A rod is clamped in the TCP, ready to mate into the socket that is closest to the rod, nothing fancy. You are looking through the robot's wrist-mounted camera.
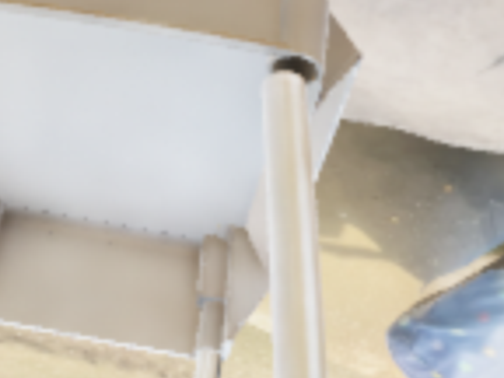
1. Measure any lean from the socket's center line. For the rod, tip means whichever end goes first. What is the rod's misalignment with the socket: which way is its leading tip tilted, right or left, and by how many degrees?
Left, 9 degrees
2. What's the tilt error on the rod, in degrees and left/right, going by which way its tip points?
9° left
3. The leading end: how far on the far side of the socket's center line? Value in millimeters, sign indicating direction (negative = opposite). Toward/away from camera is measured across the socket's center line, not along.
3
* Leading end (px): (283, 85)
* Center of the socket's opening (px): (294, 71)
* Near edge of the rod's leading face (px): (285, 70)
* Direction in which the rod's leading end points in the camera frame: [0.00, -0.89, 0.46]
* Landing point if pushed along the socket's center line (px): (284, 76)
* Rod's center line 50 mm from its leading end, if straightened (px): (266, 217)
